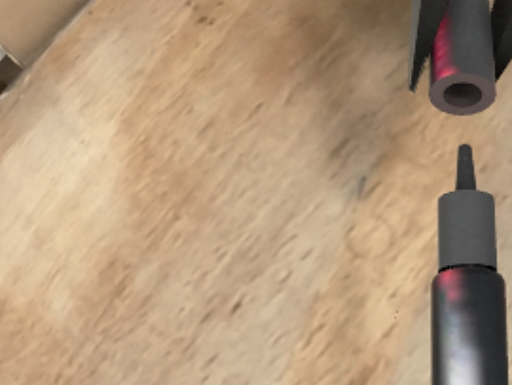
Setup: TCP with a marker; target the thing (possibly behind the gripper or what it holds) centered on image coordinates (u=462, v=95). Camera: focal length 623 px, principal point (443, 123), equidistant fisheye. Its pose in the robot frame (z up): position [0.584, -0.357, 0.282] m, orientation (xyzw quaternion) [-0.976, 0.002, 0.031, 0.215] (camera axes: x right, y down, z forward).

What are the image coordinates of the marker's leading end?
(464, 146)
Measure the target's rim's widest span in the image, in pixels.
40
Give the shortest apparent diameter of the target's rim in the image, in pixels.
25
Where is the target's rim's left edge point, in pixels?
(442, 95)
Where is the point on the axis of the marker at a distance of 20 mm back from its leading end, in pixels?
(466, 235)
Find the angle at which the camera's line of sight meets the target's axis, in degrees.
51
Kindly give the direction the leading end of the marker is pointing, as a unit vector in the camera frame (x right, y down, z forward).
[-0.01, -0.88, 0.48]
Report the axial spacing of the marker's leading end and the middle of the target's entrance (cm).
1.40
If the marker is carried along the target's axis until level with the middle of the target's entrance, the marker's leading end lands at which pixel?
(463, 95)
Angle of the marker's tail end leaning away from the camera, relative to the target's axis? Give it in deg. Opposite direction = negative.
8
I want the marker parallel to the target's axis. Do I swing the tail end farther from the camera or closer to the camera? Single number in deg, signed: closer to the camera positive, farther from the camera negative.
8
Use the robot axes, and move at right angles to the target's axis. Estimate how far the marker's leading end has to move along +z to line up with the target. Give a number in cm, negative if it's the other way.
0.00
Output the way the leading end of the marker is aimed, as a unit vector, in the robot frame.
[-0.02, 1.00, -0.07]
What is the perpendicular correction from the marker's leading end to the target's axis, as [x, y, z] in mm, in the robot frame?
[-0.2, 0.0, 0.0]
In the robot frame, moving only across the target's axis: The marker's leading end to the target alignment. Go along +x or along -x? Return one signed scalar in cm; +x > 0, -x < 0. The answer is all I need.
-0.02
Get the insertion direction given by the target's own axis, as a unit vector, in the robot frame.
[-0.02, 0.98, -0.20]
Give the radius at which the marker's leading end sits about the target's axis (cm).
0.02
